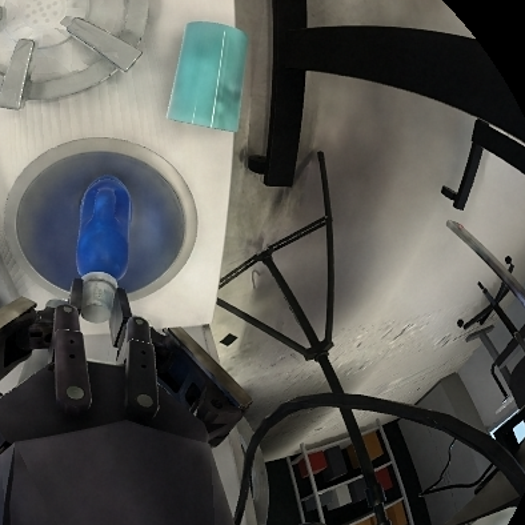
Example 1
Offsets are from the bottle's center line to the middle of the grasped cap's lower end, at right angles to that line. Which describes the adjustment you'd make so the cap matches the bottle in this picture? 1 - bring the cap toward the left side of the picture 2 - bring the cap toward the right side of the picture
2
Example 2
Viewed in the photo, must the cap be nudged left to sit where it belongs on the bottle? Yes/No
No
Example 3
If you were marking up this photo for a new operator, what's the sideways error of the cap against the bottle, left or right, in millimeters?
Left, 1.9 mm
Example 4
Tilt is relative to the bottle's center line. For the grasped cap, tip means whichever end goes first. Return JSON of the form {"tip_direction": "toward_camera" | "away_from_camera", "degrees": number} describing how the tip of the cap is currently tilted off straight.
{"tip_direction": "toward_camera", "degrees": 7}
